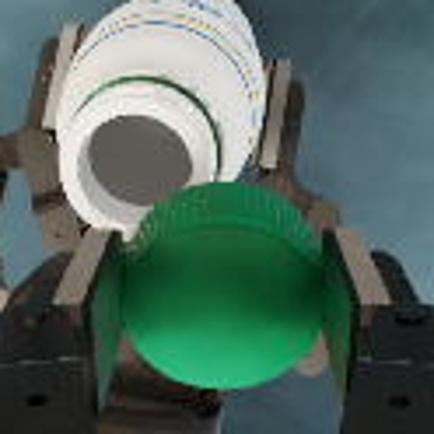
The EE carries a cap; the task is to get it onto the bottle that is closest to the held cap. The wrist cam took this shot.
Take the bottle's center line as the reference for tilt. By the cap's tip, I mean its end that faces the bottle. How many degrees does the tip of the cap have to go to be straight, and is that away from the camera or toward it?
6°, away from the camera

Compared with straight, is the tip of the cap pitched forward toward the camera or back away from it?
The tip is pitched forward toward the camera.

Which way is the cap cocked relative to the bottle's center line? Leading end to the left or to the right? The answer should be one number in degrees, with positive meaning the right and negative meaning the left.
-2

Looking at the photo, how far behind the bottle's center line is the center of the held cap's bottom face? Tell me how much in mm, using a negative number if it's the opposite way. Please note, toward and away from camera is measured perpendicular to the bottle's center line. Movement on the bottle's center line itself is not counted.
14

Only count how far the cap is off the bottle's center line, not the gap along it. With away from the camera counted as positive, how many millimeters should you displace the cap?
-14 mm
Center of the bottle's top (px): [134, 171]
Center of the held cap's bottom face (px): [223, 268]
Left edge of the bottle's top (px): [59, 156]
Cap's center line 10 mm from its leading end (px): [223, 294]
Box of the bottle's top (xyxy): [59, 95, 211, 242]
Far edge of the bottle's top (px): [122, 241]
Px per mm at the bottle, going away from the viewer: 4.3
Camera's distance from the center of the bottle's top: 16.9 cm
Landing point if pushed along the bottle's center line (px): [223, 249]
